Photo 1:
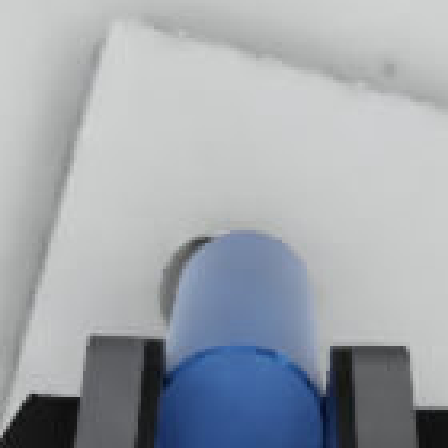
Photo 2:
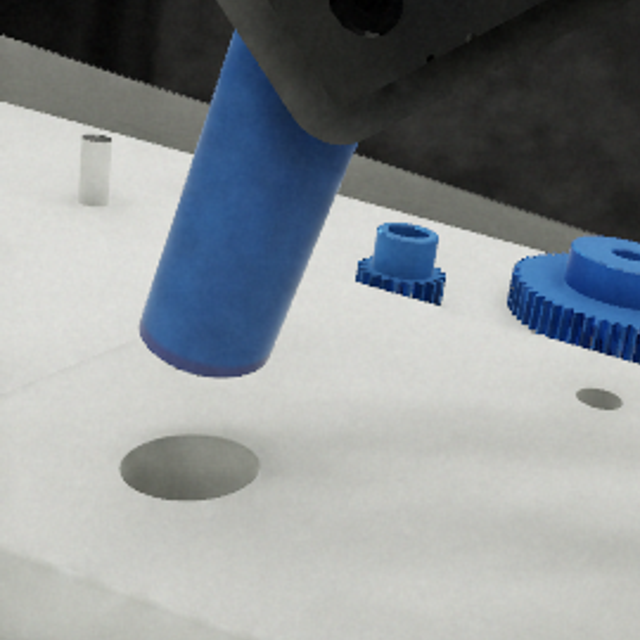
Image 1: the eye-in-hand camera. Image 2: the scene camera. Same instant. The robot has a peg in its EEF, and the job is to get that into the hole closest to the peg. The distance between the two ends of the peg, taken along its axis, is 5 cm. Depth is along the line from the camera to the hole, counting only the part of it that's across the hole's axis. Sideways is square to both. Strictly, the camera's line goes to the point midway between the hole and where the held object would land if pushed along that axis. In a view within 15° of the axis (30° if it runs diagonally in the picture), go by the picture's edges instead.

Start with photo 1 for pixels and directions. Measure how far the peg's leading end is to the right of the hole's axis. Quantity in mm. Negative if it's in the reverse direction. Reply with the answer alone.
0.2
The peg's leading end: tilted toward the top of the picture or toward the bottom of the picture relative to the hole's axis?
Up
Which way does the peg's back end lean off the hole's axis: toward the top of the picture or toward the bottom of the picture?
Down
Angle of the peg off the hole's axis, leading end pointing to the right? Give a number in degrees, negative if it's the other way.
8
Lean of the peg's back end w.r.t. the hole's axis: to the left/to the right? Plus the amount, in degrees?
8 degrees left
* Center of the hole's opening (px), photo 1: (224, 295)
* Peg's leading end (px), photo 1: (245, 295)
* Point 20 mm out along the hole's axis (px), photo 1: (246, 293)
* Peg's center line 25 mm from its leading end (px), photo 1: (243, 353)
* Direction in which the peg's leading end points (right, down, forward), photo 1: [-0.06, -0.01, 1.00]
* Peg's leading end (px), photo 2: (206, 340)
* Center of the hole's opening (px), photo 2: (191, 464)
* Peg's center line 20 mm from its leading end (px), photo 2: (254, 211)
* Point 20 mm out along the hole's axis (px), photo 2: (205, 327)
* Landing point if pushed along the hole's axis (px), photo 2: (194, 464)
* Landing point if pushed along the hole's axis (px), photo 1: (226, 297)
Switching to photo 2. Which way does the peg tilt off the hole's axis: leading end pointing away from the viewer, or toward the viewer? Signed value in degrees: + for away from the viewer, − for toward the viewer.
13
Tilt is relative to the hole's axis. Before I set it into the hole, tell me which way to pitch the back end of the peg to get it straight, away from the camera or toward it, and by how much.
Away from the camera by 13°
